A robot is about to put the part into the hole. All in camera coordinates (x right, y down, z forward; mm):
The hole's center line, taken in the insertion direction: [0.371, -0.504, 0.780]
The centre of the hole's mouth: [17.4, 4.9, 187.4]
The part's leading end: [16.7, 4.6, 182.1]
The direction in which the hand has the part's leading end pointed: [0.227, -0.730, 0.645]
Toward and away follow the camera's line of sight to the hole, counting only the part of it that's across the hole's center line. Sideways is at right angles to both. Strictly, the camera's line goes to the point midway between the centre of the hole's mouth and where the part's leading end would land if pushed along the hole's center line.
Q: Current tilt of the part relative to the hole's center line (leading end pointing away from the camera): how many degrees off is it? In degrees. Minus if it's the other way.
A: -12

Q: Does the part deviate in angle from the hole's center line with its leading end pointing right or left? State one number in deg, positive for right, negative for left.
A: -13

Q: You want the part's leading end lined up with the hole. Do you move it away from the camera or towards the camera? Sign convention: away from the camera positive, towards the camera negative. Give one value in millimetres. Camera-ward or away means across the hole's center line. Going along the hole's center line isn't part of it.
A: 3.2
